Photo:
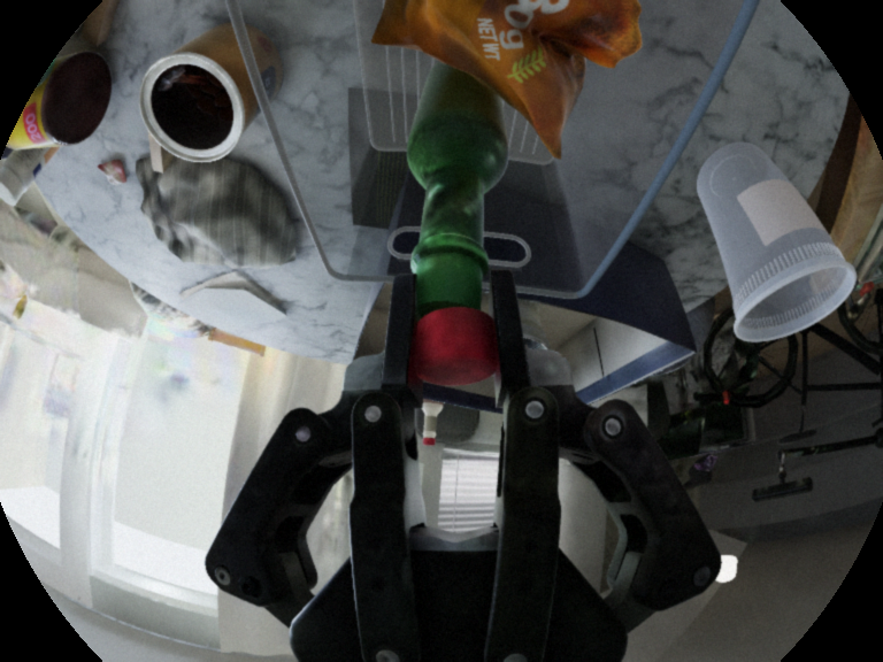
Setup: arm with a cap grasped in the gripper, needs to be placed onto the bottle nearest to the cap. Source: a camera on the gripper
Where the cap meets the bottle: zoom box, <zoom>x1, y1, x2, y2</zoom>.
<zoom>360, 250, 550, 440</zoom>
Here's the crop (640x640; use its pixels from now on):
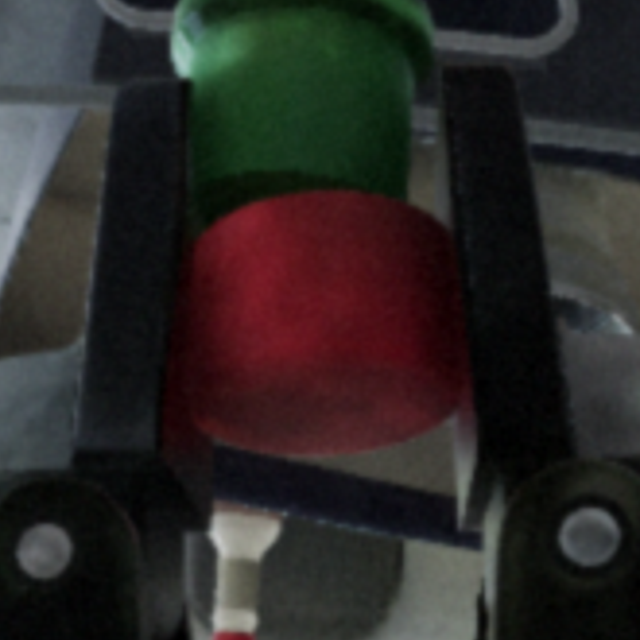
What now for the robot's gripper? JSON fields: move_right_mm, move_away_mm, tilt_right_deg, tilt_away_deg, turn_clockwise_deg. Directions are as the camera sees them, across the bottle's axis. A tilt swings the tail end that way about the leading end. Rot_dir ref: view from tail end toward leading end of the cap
{"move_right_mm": -3.2, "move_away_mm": 0.2, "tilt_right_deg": -5, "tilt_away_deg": 6, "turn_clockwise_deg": 0}
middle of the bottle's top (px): (289, 229)
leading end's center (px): (322, 265)
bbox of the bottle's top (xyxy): [172, 171, 405, 278]
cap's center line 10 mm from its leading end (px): (326, 367)
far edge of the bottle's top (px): (287, 278)
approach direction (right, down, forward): [0.07, -0.91, 0.42]
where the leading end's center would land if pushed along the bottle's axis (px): (324, 231)
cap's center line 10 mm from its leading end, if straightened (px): (315, 371)
